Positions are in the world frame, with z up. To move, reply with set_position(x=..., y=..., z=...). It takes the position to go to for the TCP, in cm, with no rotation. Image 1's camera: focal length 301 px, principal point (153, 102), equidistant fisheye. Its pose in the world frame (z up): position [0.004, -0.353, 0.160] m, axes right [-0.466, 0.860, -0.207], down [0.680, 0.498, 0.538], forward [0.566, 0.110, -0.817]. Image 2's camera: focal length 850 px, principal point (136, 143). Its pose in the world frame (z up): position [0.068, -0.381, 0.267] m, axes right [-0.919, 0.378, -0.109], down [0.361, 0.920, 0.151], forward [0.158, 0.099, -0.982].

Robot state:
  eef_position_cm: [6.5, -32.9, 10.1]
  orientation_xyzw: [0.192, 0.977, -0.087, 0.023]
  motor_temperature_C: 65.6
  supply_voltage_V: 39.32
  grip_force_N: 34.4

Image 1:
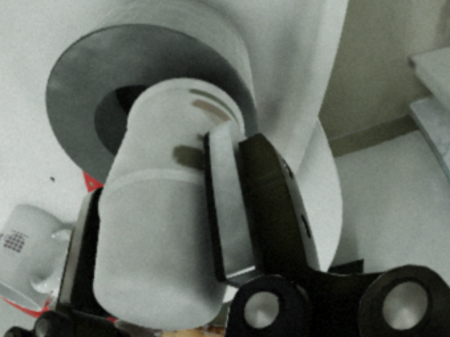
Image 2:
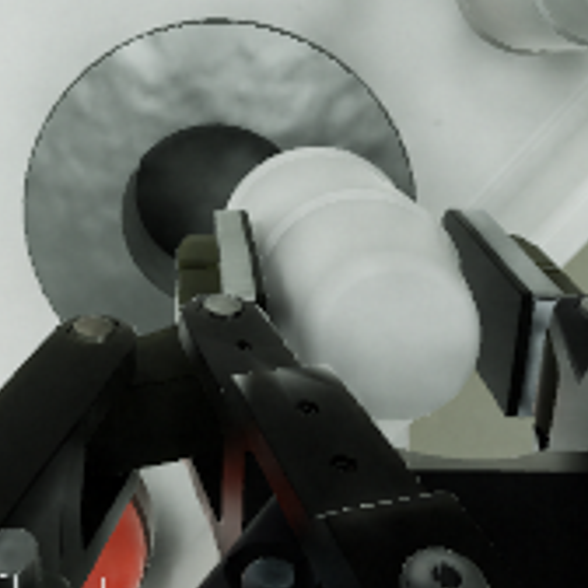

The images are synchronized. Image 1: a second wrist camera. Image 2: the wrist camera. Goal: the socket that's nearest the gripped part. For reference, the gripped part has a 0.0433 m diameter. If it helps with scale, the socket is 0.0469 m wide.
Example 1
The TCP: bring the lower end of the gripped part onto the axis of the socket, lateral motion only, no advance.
set_position(x=8.6, y=-33.9, z=10.1)
